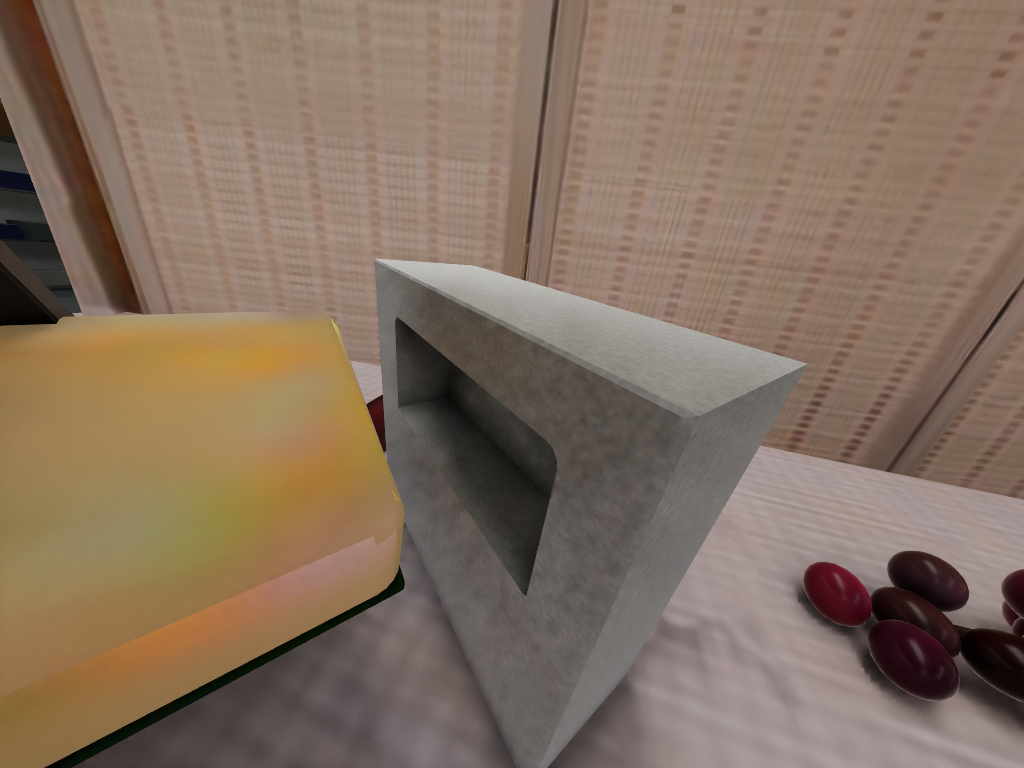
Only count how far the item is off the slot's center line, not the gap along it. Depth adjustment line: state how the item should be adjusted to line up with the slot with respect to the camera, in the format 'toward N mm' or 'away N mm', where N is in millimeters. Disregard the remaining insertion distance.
toward 14 mm

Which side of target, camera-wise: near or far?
Far.

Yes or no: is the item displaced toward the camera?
No

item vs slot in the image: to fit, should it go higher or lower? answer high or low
low

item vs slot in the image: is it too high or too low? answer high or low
high
